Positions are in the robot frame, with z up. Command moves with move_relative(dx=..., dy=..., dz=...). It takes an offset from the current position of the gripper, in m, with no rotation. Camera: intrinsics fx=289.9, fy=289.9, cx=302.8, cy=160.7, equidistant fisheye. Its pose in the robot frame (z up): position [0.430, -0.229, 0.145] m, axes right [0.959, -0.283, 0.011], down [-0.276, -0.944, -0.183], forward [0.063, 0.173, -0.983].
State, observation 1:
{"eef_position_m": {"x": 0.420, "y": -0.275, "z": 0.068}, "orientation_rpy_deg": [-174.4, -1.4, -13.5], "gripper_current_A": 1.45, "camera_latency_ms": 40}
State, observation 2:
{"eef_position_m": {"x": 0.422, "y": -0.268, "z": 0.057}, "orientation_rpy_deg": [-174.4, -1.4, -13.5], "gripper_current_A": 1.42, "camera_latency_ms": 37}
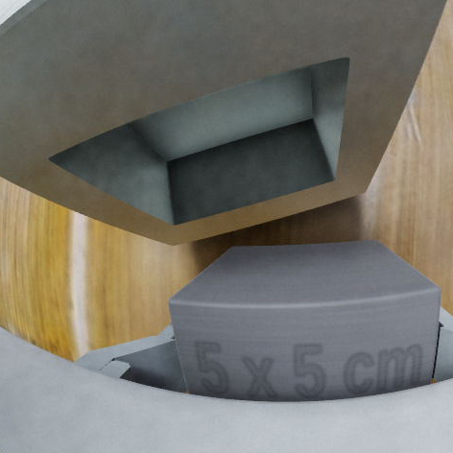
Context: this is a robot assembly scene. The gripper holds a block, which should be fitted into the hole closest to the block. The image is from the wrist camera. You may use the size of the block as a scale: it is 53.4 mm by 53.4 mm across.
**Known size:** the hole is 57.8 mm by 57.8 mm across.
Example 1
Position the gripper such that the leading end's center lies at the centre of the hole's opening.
move_relative(dx=-0.012, dy=0.027, dz=0.011)
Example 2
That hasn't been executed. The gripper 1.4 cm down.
move_relative(dx=0.000, dy=0.000, dz=-0.014)
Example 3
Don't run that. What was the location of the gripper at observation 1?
{"x": 0.420, "y": -0.275, "z": 0.068}
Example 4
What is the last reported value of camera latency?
37 ms
